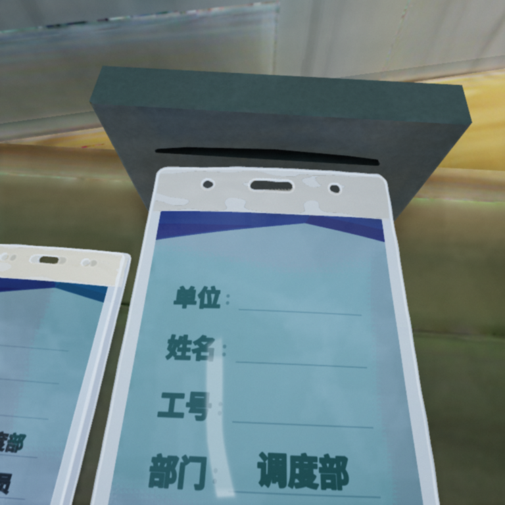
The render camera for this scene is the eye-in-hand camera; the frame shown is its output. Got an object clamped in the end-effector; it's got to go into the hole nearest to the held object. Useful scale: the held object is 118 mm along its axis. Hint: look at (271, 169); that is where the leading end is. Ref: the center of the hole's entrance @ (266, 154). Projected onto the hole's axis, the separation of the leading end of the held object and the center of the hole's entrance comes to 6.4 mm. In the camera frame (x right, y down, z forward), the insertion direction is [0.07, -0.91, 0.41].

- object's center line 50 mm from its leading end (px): (268, 322)
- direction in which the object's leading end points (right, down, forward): [0.04, -0.90, 0.43]
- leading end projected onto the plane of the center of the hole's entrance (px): (272, 154)
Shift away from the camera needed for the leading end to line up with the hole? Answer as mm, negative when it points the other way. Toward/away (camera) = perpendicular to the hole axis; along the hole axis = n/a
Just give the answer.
0.2
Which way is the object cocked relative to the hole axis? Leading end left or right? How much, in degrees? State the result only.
left, 2 degrees
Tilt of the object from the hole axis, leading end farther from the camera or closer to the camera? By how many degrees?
farther, 1 degree
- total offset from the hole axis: 2.0 mm
